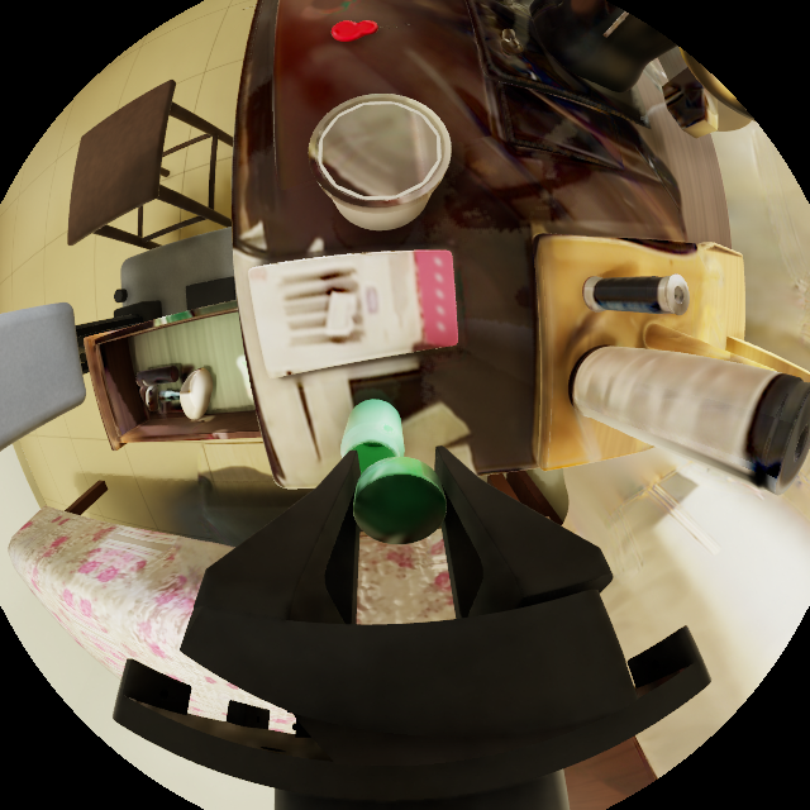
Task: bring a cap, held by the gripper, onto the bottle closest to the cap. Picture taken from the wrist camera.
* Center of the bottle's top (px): [371, 465]
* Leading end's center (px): [398, 492]
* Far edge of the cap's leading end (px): [398, 524]
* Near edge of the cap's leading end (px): [399, 455]
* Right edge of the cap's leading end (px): [441, 492]
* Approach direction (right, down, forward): [-0.06, -0.33, 0.94]
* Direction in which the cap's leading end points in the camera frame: [-0.06, -0.34, 0.94]
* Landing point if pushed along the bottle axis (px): [395, 454]
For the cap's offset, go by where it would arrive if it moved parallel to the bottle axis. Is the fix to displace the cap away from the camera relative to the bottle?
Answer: Yes
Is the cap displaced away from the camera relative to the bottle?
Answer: No
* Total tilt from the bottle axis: 0.7°
